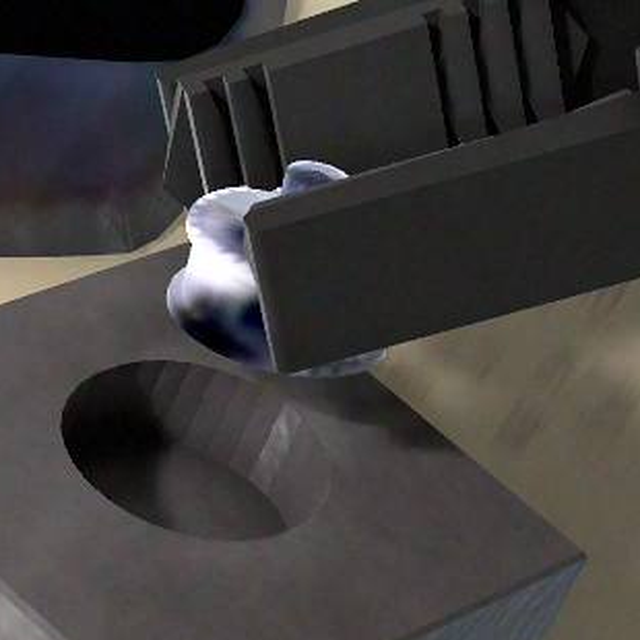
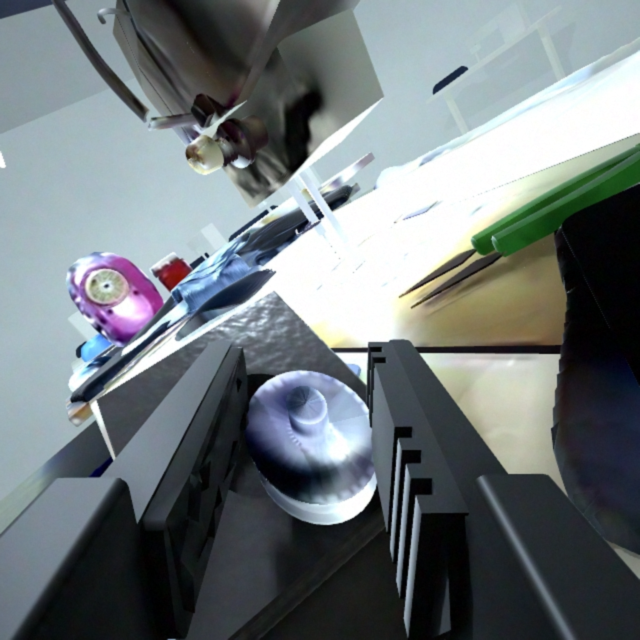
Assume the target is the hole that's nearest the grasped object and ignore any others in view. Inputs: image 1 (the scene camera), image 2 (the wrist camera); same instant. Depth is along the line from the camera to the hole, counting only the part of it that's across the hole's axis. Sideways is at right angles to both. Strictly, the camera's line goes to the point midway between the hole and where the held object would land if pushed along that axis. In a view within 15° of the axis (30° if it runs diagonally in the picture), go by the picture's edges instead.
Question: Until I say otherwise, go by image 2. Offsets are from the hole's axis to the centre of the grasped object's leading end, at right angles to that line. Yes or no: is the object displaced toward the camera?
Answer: Yes
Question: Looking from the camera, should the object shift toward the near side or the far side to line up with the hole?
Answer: Far side
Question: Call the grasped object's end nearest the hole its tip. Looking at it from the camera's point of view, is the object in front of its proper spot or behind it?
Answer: front
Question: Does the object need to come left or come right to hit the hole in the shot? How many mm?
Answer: Left, 7.0 mm
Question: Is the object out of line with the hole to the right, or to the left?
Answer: right
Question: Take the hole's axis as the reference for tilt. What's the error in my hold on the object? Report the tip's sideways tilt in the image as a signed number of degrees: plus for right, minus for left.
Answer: -8.4°
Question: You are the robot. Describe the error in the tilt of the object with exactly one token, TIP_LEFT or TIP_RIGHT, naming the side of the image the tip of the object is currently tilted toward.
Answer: TIP_LEFT
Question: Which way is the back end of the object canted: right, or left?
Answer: It's canted right.
